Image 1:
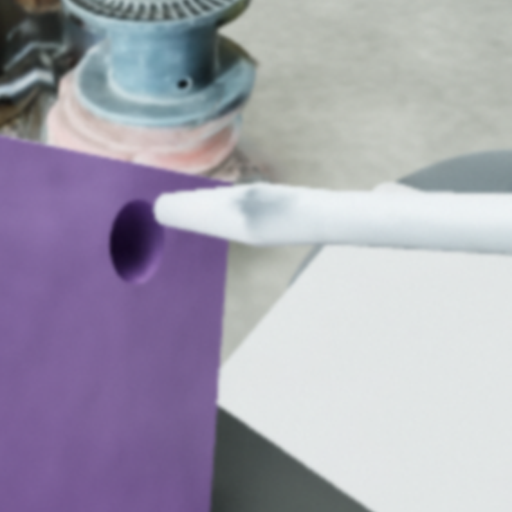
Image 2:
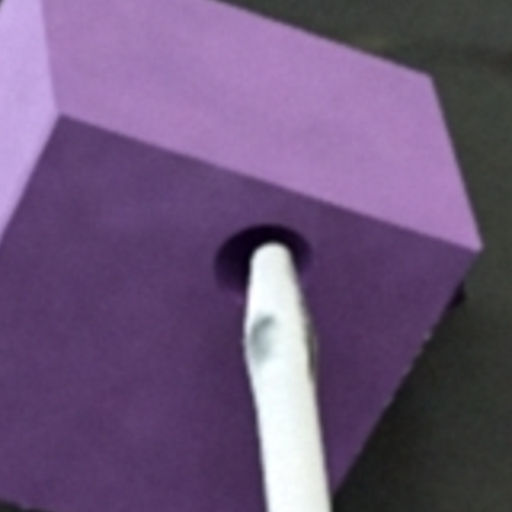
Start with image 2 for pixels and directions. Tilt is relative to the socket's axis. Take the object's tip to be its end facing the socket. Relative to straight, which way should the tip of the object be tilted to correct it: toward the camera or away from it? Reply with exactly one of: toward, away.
toward
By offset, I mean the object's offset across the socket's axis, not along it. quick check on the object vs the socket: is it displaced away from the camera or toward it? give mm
toward the camera, 3 mm
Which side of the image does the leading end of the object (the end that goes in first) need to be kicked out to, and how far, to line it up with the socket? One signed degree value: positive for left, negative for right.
3°
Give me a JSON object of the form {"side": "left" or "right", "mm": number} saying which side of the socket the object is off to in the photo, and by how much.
{"side": "right", "mm": 1}
